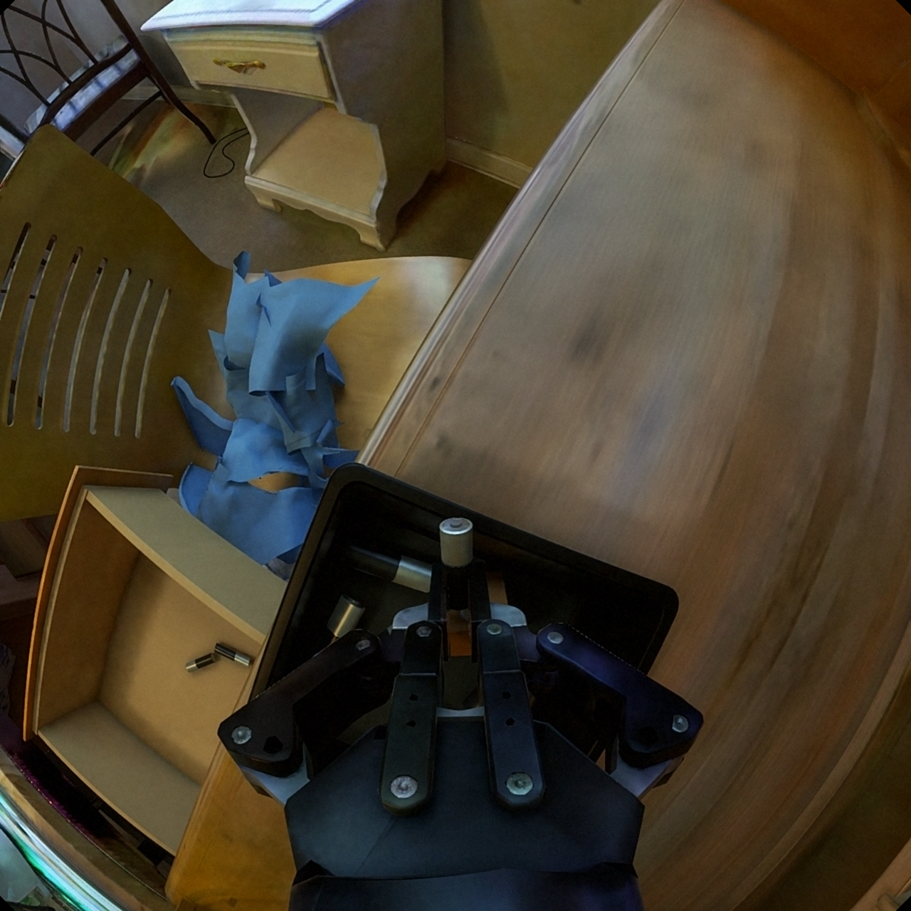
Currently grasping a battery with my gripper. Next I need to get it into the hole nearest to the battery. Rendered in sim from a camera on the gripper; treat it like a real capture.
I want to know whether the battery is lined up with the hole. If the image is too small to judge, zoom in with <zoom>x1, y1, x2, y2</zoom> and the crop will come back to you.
<zoom>360, 520, 520, 680</zoom>
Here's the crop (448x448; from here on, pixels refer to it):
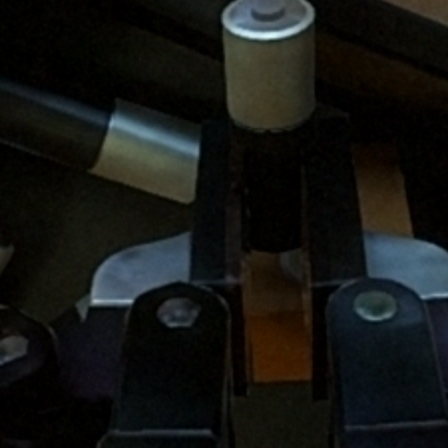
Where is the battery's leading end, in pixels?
(276, 232)
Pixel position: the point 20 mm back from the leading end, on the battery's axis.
(272, 139)
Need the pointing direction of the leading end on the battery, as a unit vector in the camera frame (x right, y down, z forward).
[0.03, 0.87, 0.49]
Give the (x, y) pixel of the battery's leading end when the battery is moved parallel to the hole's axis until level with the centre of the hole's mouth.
(278, 273)
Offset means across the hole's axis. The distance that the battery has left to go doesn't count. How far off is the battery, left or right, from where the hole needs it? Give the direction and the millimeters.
8.3 mm left
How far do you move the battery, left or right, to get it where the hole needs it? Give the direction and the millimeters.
8.3 mm right
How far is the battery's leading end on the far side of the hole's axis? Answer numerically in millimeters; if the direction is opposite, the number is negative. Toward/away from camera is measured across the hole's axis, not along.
-2.8
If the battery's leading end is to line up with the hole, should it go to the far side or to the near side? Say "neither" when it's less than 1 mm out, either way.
Far side
